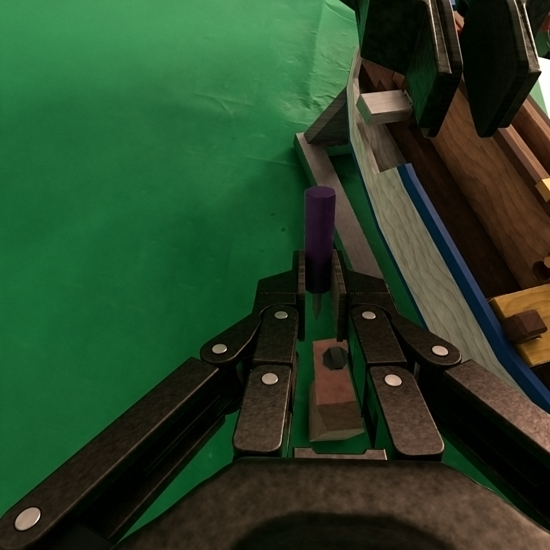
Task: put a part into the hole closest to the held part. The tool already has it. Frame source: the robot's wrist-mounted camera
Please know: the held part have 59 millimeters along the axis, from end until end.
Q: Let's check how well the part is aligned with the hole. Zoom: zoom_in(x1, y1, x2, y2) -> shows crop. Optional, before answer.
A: zoom_in(200, 230, 380, 410)
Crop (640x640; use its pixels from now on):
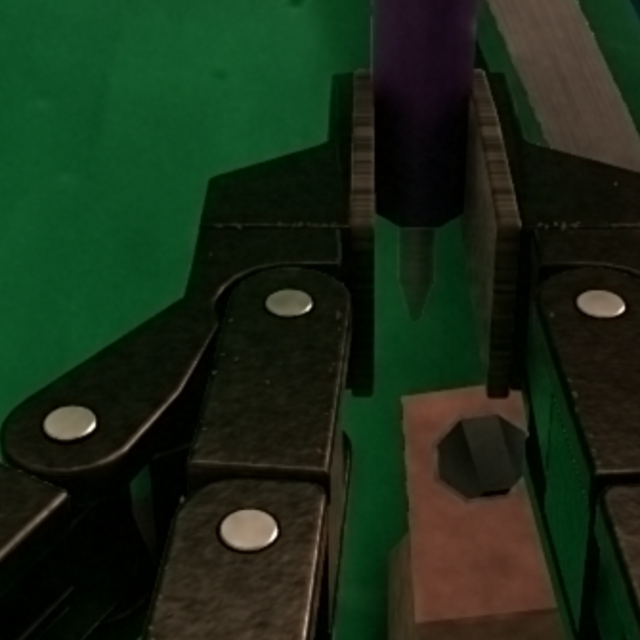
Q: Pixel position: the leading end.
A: (415, 316)
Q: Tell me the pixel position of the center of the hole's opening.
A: (482, 455)
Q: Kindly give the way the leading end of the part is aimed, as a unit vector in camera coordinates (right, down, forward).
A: [0.03, 0.83, 0.55]
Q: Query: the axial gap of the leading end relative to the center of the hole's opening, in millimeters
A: 31 mm
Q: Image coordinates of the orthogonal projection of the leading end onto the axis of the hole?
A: (442, 323)
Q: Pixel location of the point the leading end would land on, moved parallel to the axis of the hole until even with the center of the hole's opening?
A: (458, 448)
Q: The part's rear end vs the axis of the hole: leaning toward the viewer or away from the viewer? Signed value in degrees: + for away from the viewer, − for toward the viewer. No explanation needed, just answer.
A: 12
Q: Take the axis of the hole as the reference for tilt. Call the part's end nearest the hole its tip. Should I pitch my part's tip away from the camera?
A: Yes.
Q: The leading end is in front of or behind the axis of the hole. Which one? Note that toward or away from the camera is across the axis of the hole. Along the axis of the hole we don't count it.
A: behind
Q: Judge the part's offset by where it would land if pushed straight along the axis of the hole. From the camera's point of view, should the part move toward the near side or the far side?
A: Toward the near side.
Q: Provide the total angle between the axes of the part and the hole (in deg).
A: 19°
